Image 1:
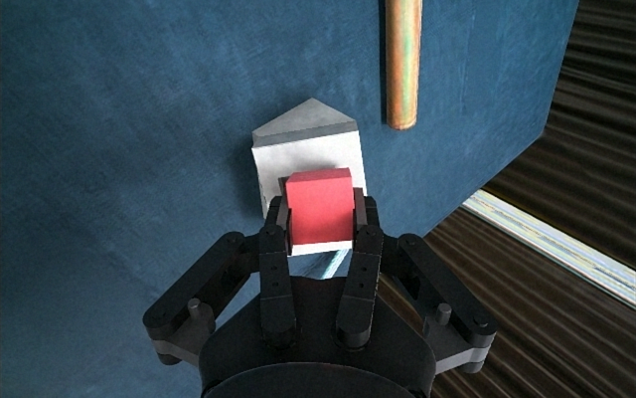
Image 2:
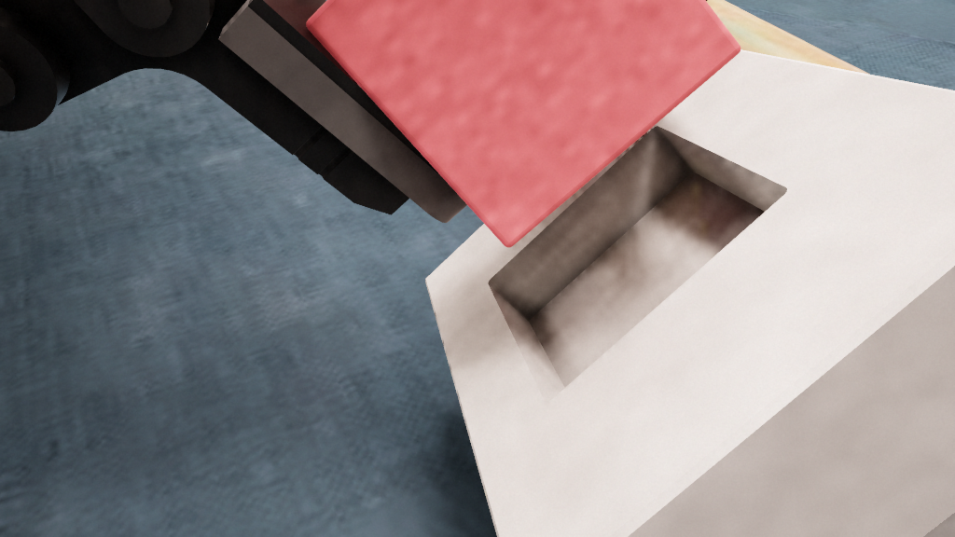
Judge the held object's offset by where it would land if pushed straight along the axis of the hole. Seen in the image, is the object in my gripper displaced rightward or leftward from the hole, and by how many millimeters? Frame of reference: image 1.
Rightward, 7.5 mm
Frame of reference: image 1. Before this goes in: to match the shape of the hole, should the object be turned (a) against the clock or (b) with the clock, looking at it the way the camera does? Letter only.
a
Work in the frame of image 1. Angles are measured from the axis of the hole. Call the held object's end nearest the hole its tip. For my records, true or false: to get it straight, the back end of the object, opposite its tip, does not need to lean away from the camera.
False
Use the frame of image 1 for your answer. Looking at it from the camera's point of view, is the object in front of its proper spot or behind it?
front
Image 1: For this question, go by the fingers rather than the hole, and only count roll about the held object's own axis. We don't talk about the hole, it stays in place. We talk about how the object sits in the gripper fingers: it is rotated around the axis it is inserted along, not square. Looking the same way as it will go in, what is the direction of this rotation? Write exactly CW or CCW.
CCW
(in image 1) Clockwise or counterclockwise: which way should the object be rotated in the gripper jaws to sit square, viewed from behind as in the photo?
Clockwise
